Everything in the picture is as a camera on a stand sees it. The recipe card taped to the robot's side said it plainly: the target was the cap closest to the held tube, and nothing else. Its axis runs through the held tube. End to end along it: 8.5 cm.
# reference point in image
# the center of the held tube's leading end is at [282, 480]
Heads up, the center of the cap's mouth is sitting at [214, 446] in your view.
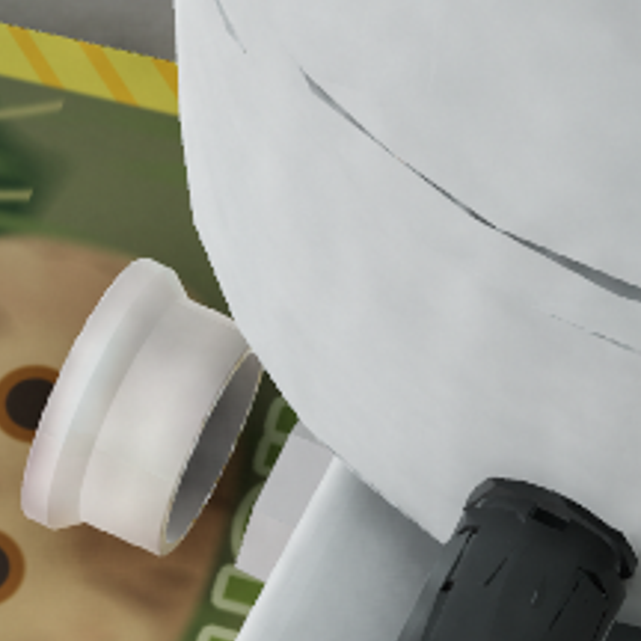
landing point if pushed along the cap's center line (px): [195, 440]
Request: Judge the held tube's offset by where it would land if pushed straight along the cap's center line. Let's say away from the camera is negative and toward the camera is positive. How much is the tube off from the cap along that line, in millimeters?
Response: +14 mm
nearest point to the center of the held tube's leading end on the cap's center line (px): [297, 484]
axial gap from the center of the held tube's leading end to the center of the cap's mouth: 11 mm
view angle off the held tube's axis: 82°
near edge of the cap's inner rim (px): [197, 438]
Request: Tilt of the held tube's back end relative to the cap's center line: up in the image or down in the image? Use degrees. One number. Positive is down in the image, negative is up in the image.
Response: 0
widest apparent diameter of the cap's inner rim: 214 px
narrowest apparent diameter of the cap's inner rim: 35 px
